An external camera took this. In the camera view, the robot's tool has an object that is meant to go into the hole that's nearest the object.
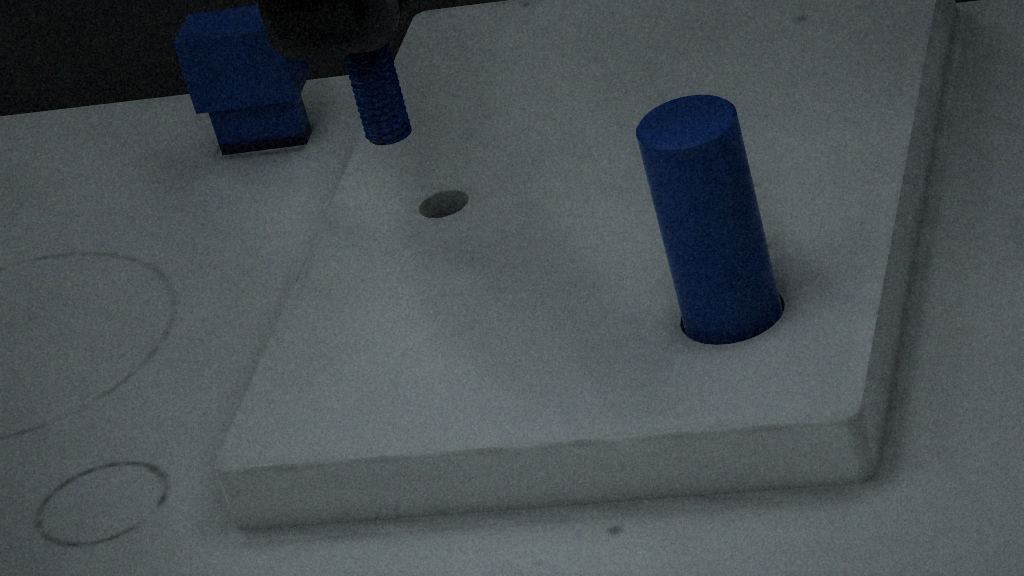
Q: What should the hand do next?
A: Move the object 6 mm right and 4 mm away from the camera. Then slide it straight in.
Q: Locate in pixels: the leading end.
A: x=389, y=134
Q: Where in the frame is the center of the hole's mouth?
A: x=443, y=203
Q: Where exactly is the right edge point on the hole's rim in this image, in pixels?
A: x=467, y=196
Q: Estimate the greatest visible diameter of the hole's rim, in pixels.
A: 50 px
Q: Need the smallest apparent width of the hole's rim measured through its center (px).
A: 24 px
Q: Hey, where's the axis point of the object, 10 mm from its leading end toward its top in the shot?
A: x=374, y=84
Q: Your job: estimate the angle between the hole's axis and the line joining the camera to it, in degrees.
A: 61°
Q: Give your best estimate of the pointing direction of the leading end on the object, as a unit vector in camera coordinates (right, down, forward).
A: [0.23, 0.83, 0.51]
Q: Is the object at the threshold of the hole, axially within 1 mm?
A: no
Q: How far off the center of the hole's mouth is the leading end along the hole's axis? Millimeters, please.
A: 19 mm
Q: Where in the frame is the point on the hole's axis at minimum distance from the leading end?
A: x=417, y=113
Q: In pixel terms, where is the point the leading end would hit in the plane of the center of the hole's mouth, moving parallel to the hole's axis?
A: x=416, y=223
